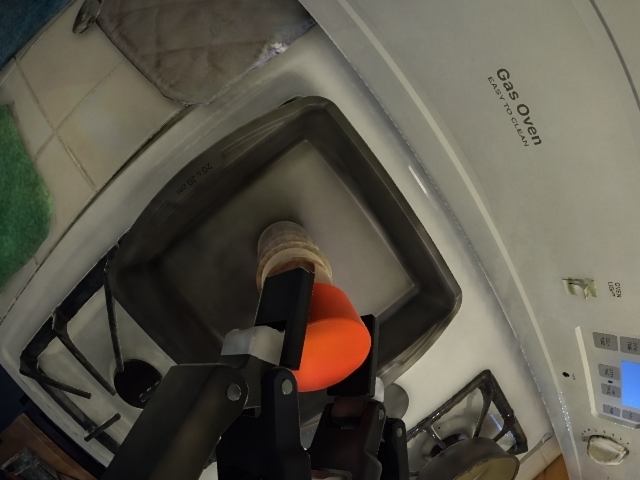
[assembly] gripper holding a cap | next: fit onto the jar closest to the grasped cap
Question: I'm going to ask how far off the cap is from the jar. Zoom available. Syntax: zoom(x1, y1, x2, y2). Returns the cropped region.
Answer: zoom(200, 190, 400, 390)
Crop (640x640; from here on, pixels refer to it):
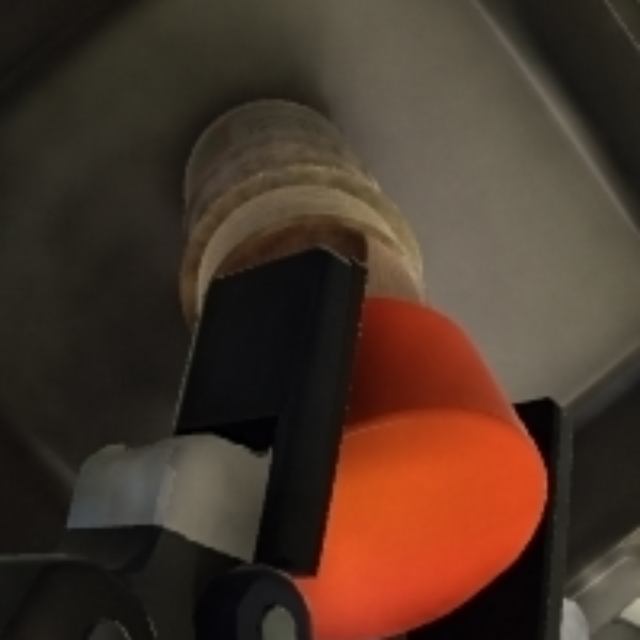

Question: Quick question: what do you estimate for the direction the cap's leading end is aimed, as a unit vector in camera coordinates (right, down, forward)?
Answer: [-0.31, -0.48, 0.82]

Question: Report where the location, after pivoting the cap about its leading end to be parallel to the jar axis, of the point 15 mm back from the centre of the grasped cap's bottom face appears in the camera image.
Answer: [350, 474]

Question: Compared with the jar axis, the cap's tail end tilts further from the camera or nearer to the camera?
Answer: further

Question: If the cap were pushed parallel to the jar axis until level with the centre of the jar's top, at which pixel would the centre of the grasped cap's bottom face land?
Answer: [314, 341]

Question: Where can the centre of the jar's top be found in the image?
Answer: [315, 328]

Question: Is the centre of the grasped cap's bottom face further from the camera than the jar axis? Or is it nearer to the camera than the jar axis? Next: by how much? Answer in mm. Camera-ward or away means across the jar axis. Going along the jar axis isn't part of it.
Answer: 2.3 mm further

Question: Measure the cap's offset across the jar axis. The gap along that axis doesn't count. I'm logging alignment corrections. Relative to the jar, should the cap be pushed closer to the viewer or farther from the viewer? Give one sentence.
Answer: It should be pushed closer to the viewer.

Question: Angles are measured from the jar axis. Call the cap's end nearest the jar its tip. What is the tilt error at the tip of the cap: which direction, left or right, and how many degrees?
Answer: Left, 5°

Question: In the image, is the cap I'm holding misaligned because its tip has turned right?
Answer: No

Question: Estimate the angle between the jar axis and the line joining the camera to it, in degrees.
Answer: 21

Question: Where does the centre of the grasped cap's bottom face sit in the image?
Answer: [336, 422]

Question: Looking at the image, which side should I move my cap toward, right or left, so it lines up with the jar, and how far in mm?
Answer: Right, 0.8 mm

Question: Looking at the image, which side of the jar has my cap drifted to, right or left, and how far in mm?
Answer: Left, 0.8 mm
